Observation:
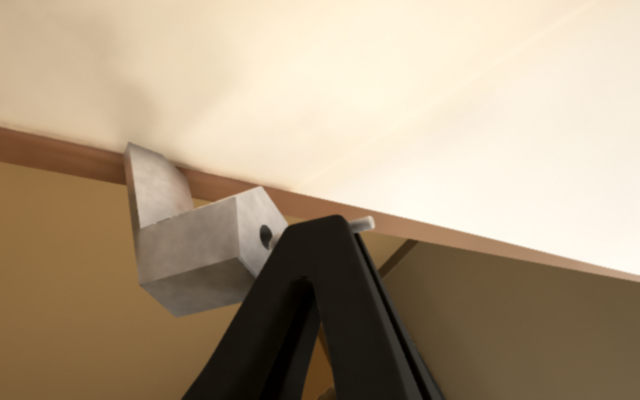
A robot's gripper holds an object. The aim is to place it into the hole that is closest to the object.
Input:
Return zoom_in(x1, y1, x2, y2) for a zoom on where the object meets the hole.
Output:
zoom_in(210, 150, 400, 340)
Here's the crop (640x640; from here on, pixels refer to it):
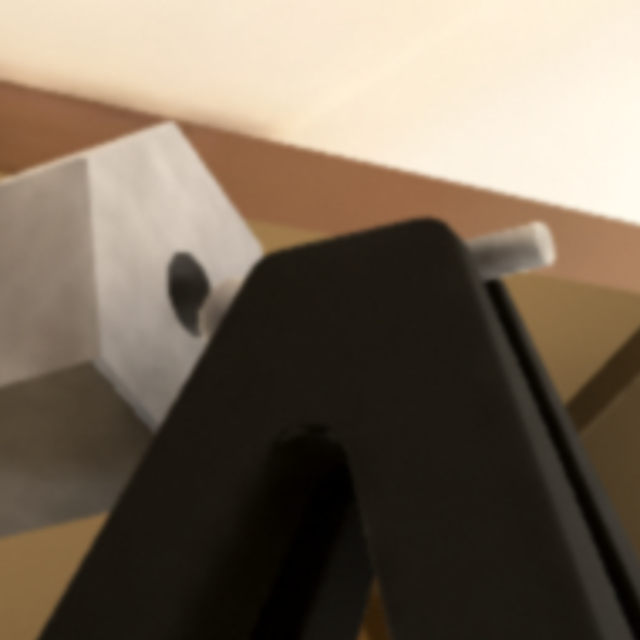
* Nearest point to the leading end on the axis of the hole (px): (228, 283)
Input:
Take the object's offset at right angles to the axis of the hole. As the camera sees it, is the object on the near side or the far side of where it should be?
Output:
the near side
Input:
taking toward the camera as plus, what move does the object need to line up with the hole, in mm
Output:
-4.2 mm
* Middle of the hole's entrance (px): (191, 294)
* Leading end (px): (211, 325)
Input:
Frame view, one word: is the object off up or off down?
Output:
down
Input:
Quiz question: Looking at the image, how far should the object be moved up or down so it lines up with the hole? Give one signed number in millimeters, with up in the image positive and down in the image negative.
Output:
+2.6 mm
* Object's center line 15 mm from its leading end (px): (395, 281)
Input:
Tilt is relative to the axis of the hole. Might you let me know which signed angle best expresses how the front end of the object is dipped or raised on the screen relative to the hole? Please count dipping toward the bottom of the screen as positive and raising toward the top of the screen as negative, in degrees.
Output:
-2°
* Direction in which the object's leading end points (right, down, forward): [-0.86, 0.24, 0.44]
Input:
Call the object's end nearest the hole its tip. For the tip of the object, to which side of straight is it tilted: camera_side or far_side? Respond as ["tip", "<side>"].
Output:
["tip", "far_side"]
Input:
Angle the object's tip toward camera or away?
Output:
toward
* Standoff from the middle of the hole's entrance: 3.2 mm
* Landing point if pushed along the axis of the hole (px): (174, 336)
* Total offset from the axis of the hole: 4.9 mm
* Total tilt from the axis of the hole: 6 degrees
